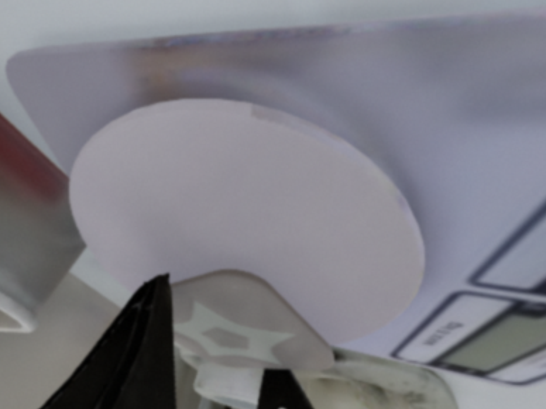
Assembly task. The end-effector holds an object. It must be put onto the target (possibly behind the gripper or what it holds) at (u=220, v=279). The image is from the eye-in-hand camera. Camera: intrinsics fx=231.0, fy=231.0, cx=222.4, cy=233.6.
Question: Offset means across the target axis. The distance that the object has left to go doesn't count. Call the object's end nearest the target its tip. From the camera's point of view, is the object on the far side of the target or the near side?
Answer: The far side

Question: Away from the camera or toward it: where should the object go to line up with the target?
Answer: Toward it

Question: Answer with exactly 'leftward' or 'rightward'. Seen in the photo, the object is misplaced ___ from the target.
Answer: rightward

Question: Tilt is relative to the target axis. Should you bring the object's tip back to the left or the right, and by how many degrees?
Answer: The right, 3°

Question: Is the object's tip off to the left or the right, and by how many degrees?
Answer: The left, 3°

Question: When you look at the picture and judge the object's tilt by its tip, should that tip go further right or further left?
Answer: The tip should go further right.
